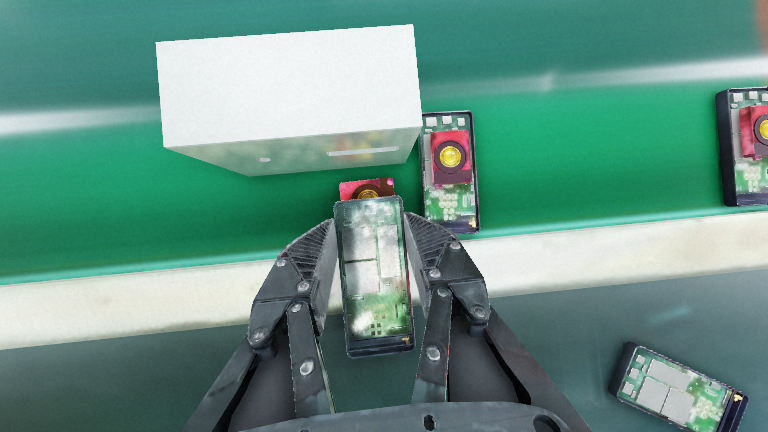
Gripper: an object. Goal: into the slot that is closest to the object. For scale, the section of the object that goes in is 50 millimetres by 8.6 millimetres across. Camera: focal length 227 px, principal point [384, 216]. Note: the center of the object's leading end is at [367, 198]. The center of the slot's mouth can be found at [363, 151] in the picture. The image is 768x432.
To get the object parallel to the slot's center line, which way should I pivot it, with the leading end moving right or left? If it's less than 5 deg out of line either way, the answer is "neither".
neither
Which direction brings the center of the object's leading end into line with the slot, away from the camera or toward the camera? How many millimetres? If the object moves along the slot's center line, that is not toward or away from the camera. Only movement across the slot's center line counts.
Can't tell exactly from this view: somewhere between 8.0 mm toward and 3.0 mm away. A closer look or another angle would help.
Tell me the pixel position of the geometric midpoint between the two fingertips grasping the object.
[370, 228]
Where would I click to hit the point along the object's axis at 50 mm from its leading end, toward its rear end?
[374, 266]
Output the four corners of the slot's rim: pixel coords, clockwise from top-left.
[325, 152], [399, 146], [398, 150], [329, 156]
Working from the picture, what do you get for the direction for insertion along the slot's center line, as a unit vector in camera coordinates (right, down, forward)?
[-0.09, -1.00, 0.02]
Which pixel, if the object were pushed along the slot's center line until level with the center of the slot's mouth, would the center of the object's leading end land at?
[363, 152]
